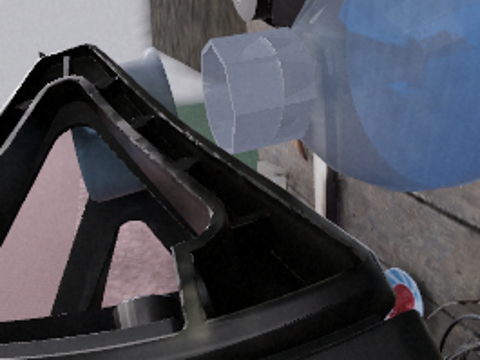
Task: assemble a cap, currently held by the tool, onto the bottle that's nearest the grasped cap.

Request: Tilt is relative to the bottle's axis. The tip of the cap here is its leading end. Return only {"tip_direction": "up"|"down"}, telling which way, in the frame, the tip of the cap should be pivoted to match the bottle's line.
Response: {"tip_direction": "down"}

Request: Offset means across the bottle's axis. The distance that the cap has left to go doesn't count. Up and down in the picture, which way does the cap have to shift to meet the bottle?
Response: Up

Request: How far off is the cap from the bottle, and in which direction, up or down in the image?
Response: 2.2 mm down
